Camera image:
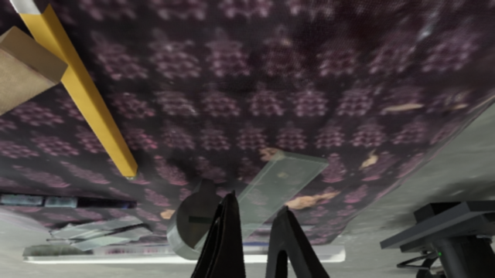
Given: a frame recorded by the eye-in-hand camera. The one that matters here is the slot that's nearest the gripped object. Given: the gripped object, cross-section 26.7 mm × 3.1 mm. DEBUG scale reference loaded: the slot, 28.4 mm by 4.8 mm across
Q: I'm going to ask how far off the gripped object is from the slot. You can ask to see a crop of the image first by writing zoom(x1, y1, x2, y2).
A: zoom(150, 128, 300, 278)
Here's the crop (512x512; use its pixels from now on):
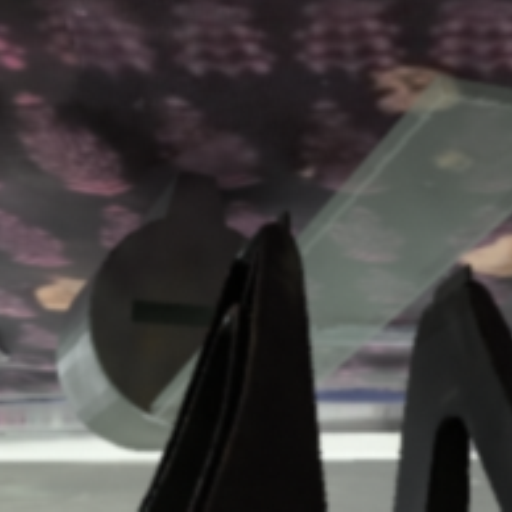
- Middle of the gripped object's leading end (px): (216, 412)
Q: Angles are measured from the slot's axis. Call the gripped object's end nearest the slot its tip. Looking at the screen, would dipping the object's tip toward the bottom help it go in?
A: No
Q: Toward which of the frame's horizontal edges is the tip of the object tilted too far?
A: Toward the bottom edge
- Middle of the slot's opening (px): (194, 315)
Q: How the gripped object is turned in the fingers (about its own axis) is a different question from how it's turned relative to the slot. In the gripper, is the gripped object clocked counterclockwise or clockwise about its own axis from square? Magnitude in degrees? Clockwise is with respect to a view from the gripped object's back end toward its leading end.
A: Counterclockwise, 11°
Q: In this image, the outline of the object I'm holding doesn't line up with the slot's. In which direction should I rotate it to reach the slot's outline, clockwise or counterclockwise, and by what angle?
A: Clockwise, 3°.
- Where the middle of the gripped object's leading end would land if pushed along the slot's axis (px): (187, 428)
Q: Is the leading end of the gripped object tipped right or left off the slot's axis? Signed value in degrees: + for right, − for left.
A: -2
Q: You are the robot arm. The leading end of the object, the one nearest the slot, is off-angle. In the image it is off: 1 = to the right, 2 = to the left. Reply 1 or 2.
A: 2
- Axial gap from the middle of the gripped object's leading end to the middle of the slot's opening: 18.2 mm
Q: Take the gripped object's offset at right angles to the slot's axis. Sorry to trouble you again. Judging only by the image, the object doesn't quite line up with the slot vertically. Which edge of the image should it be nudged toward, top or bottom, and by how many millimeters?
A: Top, 23.7 mm
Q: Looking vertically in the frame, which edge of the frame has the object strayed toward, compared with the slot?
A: The bottom edge
